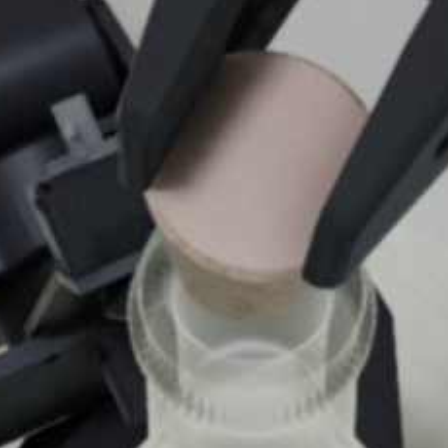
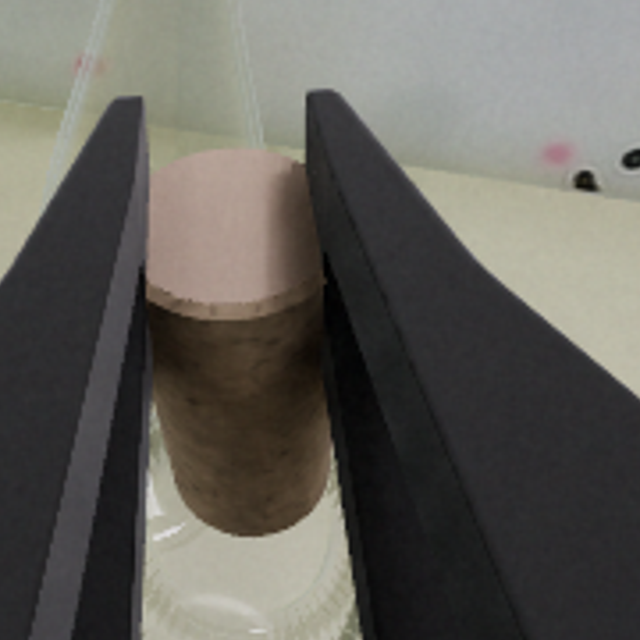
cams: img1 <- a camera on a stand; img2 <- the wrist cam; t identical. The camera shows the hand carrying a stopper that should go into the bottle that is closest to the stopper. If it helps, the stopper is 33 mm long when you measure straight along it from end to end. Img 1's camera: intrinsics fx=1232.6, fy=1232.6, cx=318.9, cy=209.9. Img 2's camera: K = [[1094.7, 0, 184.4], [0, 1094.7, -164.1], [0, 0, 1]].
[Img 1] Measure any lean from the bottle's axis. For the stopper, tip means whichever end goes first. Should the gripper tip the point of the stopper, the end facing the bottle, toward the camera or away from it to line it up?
Toward the camera
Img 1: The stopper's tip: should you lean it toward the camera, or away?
toward
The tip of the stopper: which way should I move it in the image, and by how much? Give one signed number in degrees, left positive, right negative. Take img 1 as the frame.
-3°
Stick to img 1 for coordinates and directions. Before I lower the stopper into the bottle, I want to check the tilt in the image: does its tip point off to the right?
No
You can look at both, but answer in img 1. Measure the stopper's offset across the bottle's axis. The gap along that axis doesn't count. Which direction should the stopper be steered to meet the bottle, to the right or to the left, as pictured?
It should be steered to the right.
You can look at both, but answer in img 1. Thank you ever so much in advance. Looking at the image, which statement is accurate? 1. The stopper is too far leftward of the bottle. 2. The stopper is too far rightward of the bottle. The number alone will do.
1
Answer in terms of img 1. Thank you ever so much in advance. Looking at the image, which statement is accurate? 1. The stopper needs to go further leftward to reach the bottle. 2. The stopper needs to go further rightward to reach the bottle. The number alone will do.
2
